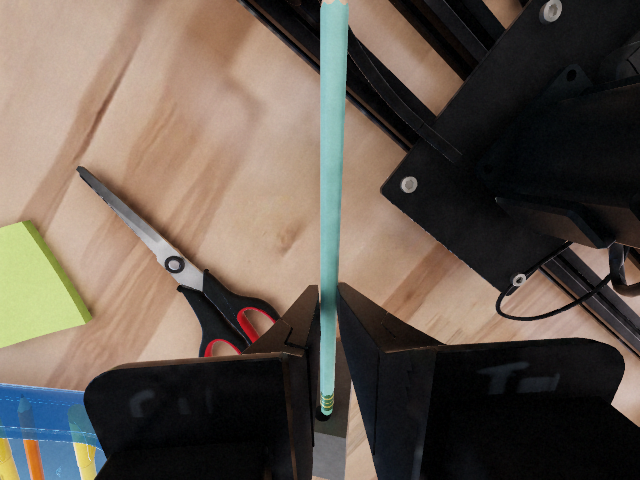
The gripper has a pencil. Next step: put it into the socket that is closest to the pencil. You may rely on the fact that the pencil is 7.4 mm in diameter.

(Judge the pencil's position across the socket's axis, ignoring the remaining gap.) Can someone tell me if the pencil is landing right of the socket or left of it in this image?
It's landing right of it.
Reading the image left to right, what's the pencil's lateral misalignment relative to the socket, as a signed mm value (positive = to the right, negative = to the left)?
+2 mm
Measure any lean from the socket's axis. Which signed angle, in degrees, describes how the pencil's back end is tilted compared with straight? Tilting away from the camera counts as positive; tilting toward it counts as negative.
-9°
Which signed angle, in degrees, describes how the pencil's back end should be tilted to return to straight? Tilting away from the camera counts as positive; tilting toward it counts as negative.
+9°
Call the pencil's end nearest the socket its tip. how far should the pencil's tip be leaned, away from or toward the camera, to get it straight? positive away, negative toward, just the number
-9°
